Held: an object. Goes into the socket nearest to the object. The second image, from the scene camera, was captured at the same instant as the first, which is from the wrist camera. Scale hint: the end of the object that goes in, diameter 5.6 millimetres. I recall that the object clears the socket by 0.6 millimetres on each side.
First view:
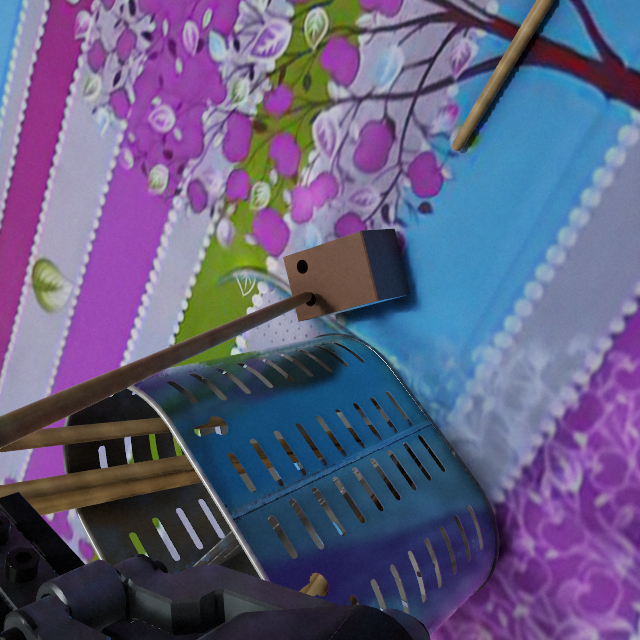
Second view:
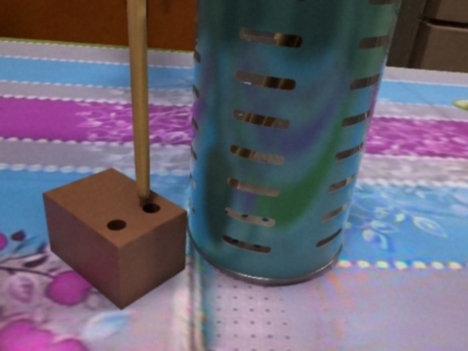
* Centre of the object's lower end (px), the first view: (308, 295)
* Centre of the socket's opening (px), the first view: (310, 299)
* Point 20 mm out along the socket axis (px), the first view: (283, 304)
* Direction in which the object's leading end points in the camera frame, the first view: [0.41, -0.22, 0.89]
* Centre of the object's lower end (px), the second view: (143, 198)
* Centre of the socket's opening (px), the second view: (151, 208)
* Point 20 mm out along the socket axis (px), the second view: (151, 161)
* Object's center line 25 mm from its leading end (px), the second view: (141, 133)
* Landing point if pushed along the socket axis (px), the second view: (143, 207)
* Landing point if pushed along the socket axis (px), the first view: (313, 294)
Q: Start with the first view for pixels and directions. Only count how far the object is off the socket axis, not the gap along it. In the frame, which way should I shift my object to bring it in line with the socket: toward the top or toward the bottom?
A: bottom
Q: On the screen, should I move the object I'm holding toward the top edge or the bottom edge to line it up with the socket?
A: bottom
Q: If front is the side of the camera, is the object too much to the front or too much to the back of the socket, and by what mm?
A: Too much to the front, 2.4 mm.
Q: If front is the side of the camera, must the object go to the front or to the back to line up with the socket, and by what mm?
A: To the back, 2.4 mm.
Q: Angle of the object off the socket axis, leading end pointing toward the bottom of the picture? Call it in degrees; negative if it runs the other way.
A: -7
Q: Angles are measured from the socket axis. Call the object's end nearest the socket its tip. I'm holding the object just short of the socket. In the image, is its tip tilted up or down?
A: Up
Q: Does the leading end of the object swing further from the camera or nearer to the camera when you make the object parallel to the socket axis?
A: Nearer
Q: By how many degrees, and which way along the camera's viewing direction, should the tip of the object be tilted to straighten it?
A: 11° toward the camera
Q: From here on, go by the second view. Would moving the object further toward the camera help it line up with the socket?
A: Yes
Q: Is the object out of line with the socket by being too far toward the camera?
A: No
